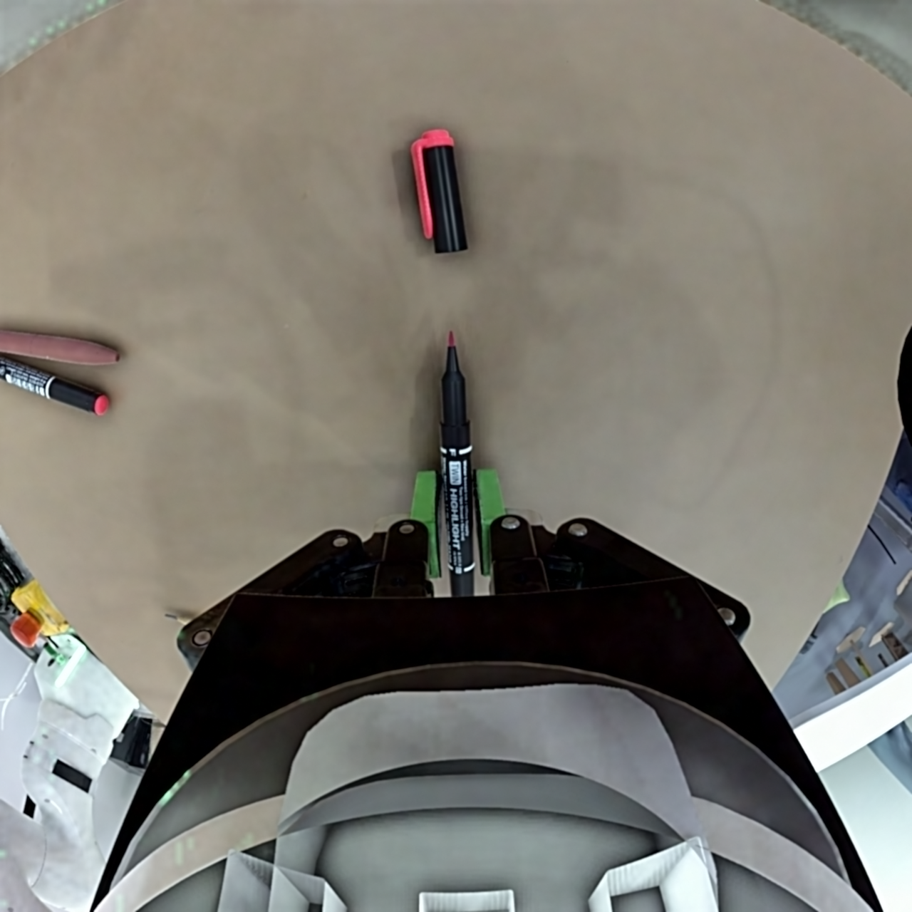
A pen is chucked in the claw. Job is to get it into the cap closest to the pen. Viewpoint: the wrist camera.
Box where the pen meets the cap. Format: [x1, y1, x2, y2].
[350, 190, 550, 390]
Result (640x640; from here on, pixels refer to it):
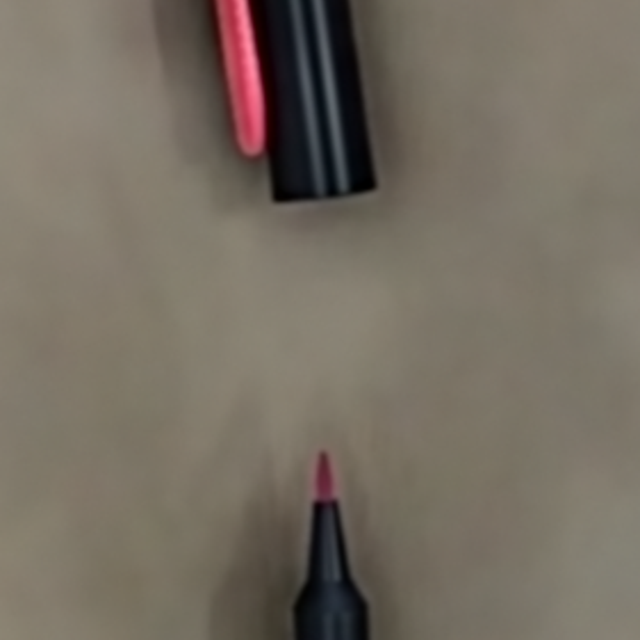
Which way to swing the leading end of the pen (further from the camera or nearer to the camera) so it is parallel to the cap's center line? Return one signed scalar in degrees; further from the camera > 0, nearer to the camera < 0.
-7
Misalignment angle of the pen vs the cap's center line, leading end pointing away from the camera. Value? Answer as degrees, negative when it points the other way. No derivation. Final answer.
7
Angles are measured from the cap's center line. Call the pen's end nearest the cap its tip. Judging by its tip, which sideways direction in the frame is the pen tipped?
Right
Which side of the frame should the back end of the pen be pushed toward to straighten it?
Right
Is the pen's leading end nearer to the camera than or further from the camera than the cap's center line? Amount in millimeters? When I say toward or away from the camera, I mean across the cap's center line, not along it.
Unclear from this view: somewhere between 7.0 mm nearer and 9.0 mm further. I'd look again from closer, or from another side.
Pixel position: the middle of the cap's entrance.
(325, 196)
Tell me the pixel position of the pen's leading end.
(322, 450)
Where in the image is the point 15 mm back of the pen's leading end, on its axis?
(329, 592)
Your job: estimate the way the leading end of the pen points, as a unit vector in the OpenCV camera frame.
[-0.04, -0.92, -0.38]
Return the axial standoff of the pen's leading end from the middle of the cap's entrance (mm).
25.9 mm
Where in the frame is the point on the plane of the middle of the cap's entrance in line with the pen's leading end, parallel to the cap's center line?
(287, 202)
